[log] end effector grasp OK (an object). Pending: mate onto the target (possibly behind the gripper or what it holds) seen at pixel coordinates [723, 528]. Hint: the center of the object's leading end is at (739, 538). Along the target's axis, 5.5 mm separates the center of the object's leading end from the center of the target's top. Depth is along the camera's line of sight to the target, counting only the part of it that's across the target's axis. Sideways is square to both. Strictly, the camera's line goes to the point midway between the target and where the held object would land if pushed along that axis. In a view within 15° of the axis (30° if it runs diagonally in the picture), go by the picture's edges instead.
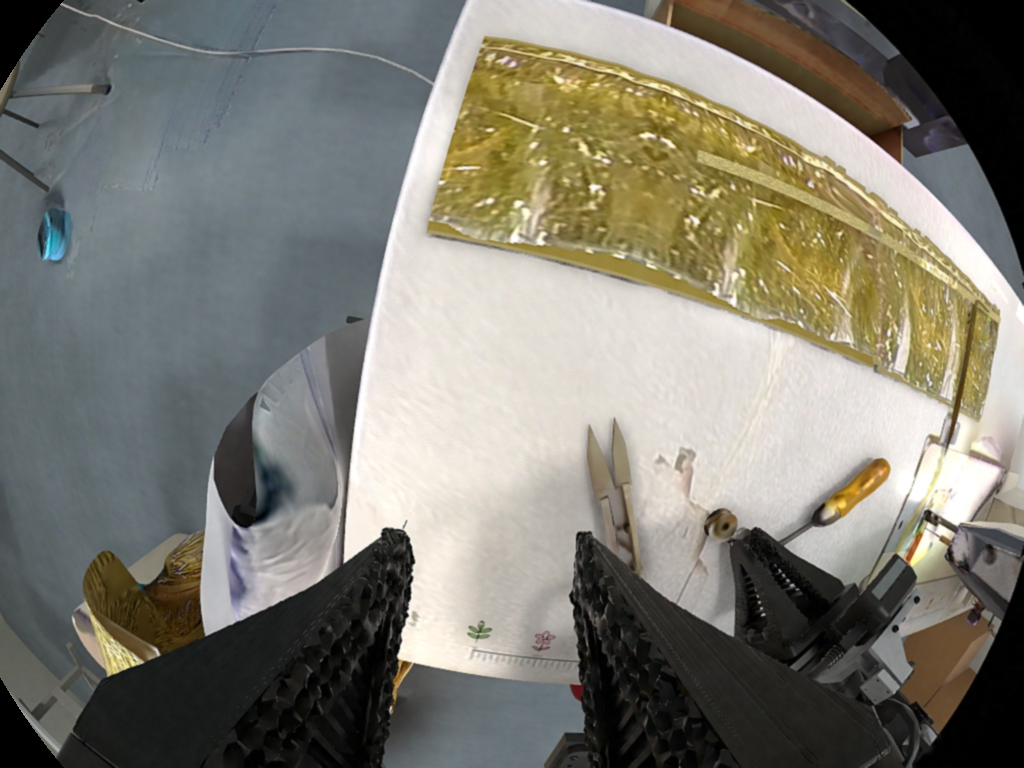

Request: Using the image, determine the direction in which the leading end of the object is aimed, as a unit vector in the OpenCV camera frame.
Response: [-0.24, -0.08, 0.97]

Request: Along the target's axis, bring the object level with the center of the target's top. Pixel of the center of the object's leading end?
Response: (735, 534)

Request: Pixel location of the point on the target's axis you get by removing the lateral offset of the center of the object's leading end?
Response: (727, 532)

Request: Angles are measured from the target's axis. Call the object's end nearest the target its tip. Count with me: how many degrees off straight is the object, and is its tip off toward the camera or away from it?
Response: 6 degrees, toward the camera.

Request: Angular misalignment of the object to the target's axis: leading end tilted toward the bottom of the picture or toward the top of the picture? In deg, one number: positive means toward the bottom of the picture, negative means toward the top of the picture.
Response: 12

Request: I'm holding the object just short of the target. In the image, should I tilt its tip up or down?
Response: Up

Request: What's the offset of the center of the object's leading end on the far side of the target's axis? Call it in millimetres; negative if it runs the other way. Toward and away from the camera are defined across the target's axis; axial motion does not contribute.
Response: 13.3

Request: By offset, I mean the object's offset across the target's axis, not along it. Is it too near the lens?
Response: No

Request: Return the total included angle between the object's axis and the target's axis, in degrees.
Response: 14
